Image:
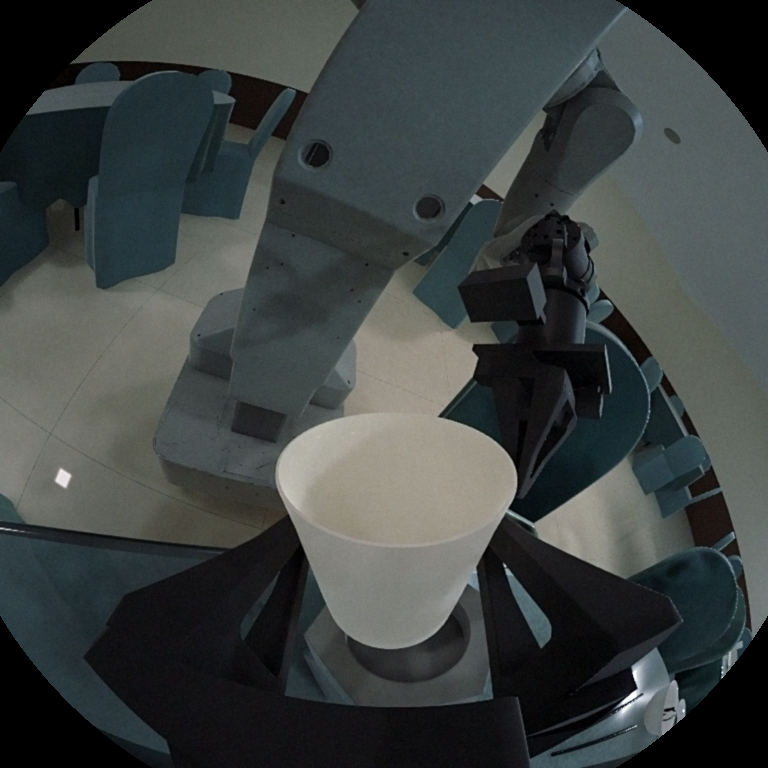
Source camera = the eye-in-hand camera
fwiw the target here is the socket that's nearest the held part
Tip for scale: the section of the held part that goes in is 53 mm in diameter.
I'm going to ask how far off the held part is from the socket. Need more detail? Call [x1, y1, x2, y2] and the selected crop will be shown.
[200, 320, 610, 730]
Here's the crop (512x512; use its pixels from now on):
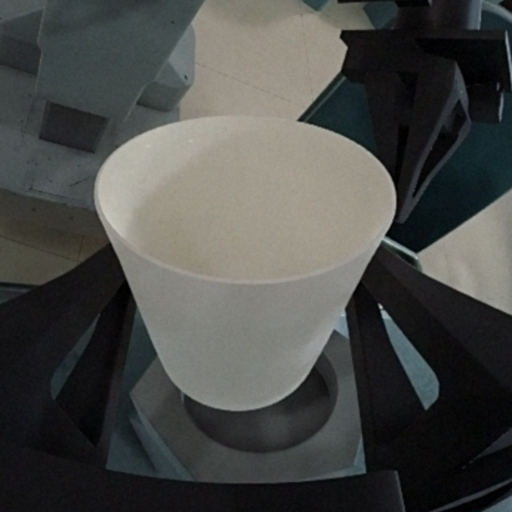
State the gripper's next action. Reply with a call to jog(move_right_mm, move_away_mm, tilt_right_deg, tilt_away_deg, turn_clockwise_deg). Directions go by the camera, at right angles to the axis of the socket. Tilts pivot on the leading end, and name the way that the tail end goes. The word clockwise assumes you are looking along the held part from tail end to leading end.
jog(9.3, -1.0, 0, 0, 0)
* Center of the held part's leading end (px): (237,349)
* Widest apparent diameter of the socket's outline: 157 px
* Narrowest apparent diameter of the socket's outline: 126 px
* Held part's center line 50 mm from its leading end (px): (242,244)
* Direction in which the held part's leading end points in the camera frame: [-0.02, 0.95, 0.30]
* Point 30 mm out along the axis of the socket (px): (266,344)
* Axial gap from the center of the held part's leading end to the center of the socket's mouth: 24 mm
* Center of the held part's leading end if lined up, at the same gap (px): (264,353)
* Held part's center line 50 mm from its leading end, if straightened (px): (241,245)
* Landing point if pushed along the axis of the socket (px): (235,380)
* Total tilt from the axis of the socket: 0 degrees
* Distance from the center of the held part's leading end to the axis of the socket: 9 mm
